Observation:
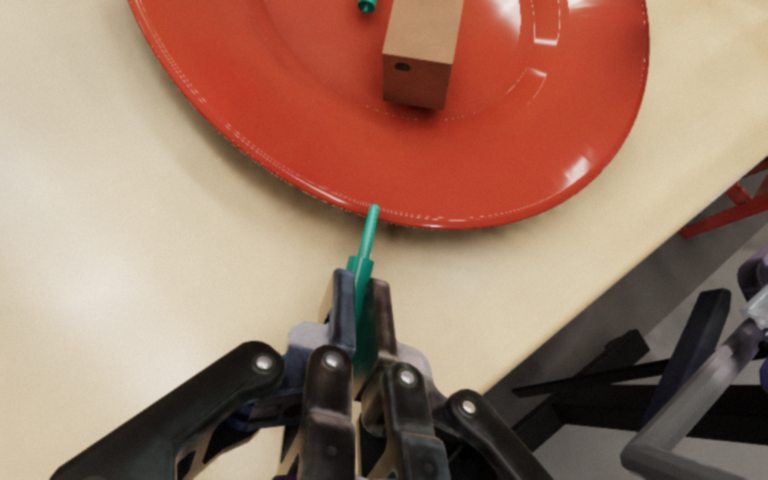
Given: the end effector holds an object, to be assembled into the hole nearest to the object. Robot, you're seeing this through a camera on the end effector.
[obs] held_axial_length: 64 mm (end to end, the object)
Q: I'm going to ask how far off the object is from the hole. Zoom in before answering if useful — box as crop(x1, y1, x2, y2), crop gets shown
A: crop(140, 0, 520, 380)
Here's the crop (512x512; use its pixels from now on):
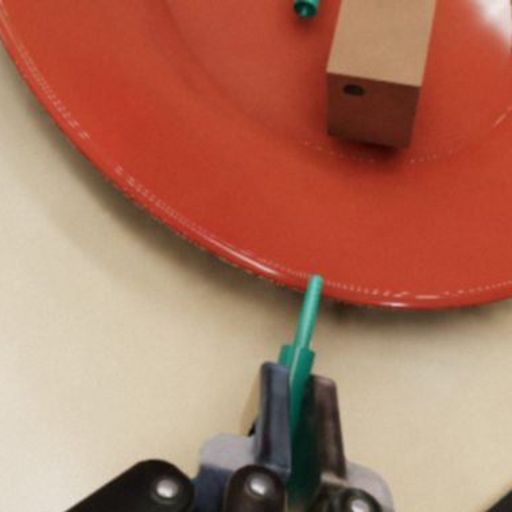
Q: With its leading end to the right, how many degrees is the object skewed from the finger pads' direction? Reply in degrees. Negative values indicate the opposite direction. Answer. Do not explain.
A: 0
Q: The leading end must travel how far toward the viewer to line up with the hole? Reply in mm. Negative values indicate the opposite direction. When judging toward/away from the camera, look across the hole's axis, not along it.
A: -5
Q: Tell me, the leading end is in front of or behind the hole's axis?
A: In front
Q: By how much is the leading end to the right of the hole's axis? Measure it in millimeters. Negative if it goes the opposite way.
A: 0
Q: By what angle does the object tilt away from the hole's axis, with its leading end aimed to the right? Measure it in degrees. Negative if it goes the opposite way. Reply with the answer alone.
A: 1
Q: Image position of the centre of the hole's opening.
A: (353, 90)
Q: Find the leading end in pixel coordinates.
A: (317, 275)
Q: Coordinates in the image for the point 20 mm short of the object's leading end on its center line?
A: (301, 344)
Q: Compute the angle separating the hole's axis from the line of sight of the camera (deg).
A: 55°
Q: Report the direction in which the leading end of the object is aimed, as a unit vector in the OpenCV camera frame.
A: [0.21, -0.94, 0.26]
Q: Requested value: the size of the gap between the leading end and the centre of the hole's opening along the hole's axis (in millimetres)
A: 64 mm
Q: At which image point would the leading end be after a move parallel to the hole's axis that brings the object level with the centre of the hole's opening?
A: (357, 81)
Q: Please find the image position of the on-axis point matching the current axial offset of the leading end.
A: (314, 281)
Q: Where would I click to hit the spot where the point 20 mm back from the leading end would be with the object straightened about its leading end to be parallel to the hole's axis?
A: (302, 343)
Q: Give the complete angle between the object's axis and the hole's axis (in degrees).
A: 3°
